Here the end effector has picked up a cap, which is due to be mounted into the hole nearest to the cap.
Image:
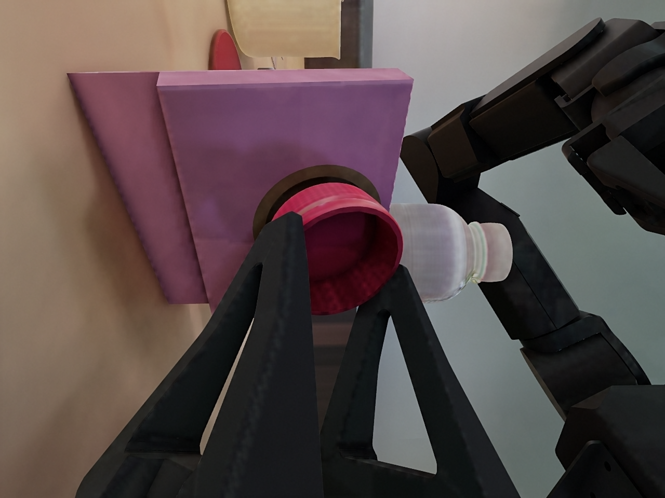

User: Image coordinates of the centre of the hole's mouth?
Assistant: (319, 224)
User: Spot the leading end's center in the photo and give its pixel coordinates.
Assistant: (323, 234)
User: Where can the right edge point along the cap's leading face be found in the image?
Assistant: (375, 209)
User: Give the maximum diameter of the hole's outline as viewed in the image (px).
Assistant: 109
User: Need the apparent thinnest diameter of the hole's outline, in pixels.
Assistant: 84
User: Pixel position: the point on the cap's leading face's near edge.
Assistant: (303, 187)
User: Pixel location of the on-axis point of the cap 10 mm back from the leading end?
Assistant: (333, 251)
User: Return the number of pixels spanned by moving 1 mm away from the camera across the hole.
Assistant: 2.0
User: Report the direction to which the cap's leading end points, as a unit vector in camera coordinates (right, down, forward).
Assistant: [-0.33, -0.58, 0.75]
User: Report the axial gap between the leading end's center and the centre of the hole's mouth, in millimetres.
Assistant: 18.0
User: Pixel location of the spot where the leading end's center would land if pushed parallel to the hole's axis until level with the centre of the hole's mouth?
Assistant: (310, 204)
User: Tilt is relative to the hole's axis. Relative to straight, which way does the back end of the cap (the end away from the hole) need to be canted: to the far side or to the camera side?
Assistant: Far side
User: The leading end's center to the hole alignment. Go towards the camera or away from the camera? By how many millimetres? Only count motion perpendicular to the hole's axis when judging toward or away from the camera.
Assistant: 10.4 mm away
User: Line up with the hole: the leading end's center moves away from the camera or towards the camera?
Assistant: away
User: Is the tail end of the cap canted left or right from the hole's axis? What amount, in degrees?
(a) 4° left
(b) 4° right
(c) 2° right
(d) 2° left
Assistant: b
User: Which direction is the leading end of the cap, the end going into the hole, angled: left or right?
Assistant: left
